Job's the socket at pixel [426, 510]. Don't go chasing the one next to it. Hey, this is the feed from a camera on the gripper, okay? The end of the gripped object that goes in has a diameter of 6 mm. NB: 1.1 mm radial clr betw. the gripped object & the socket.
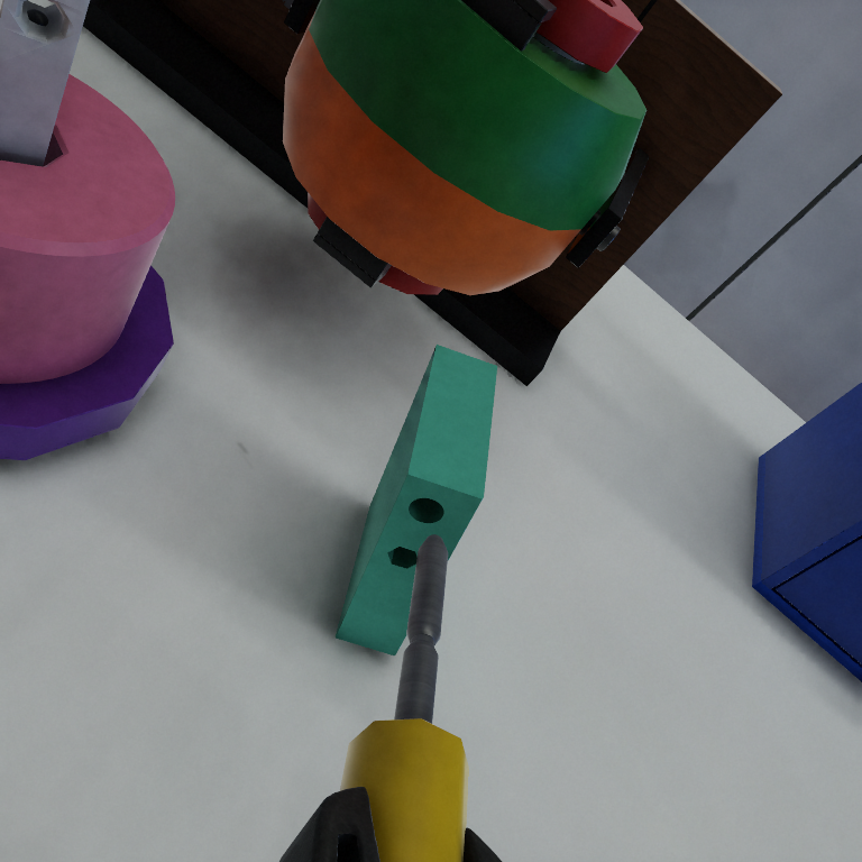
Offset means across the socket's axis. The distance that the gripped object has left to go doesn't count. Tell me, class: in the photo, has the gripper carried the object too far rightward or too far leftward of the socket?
It has carried it too far rightward.
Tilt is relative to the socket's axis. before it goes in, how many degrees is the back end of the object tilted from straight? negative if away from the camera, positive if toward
+6°
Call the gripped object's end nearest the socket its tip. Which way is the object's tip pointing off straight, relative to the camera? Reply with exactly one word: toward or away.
away
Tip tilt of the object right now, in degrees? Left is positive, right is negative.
+2°
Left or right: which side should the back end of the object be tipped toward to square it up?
Left
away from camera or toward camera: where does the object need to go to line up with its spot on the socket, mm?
away from camera, 10 mm
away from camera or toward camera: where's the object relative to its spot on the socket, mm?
toward camera, 10 mm
